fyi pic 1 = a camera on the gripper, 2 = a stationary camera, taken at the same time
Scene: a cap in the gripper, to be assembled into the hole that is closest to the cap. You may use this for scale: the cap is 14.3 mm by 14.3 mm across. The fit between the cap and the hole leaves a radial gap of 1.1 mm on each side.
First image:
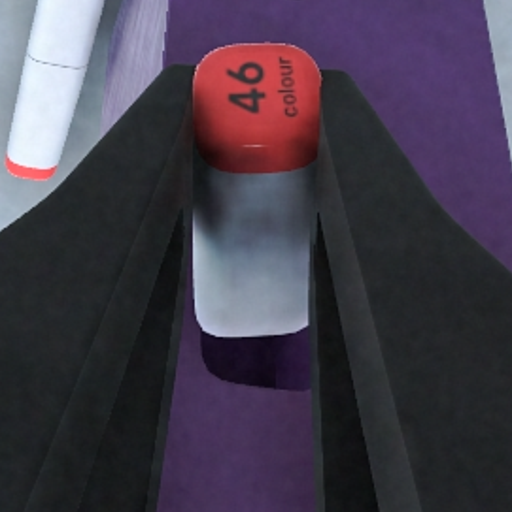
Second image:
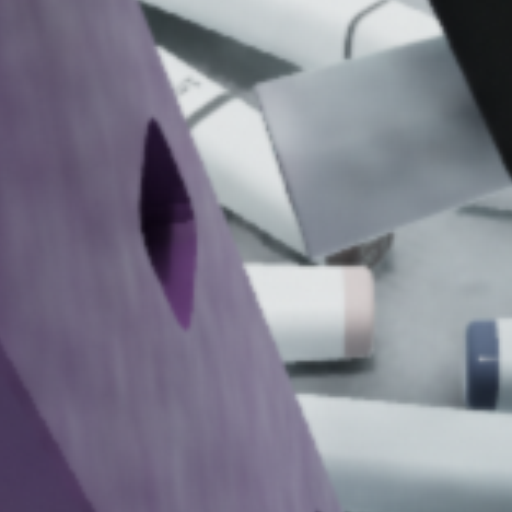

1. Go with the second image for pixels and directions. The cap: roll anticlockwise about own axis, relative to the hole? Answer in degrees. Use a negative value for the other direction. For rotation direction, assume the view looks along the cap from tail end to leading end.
5
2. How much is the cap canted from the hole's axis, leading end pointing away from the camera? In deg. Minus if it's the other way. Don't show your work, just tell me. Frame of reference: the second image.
-12
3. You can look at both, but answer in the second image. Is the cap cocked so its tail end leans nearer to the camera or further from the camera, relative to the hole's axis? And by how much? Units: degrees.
Further, 12 deg
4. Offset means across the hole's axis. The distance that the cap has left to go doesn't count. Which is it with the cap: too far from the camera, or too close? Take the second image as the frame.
Too far from the camera, 3.3 mm.
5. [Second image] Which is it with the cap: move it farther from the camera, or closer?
Move it closer to the camera, 3.3 mm.
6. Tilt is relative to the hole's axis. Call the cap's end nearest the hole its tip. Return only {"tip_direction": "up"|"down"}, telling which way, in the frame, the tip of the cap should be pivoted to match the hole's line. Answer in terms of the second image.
{"tip_direction": "up"}
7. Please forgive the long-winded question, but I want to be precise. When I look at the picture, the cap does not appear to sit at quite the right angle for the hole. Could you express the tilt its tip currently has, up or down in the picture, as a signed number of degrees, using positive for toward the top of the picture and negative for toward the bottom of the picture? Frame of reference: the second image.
-9°
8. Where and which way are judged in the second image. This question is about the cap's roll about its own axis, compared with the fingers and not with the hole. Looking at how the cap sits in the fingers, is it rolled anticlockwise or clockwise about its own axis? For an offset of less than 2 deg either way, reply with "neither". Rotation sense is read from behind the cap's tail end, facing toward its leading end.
Anticlockwise
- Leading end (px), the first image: [252, 279]
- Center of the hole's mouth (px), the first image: [264, 322]
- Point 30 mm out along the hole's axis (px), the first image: [339, 207]
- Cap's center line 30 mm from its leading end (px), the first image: [256, 133]
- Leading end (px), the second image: [281, 174]
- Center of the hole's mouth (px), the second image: [169, 224]
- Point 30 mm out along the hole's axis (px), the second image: [488, 173]
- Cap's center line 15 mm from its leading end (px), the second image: [432, 125]
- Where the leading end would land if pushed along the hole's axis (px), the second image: [173, 191]
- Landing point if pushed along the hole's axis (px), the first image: [230, 316]
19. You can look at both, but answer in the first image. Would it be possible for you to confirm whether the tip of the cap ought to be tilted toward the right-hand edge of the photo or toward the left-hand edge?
It ought to be tilted toward the left-hand edge.
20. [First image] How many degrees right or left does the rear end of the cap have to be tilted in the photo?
15° right.
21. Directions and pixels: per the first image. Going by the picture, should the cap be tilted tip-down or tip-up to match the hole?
tip-up
